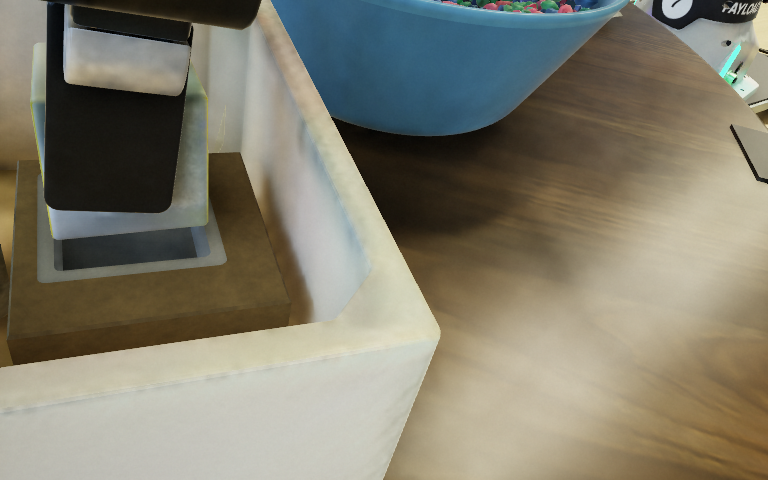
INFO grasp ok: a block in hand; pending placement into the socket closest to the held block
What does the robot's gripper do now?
Swing the block's top 7° toward the viewer, pivoting on its lower end. Then slide it straight in.
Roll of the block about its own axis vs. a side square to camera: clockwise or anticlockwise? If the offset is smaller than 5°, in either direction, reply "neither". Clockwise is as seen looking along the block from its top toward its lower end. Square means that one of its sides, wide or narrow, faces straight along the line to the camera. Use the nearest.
neither
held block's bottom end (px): (127, 196)
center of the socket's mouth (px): (129, 216)
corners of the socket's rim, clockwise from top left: (52, 179), (191, 172), (211, 256), (52, 271)
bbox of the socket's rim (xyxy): [52, 172, 211, 271]
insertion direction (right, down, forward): [-0.19, 0.74, 0.64]
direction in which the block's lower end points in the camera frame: [-0.13, 0.82, 0.56]
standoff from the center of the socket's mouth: 5 mm
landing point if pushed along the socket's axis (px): (129, 215)
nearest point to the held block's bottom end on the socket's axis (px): (128, 198)
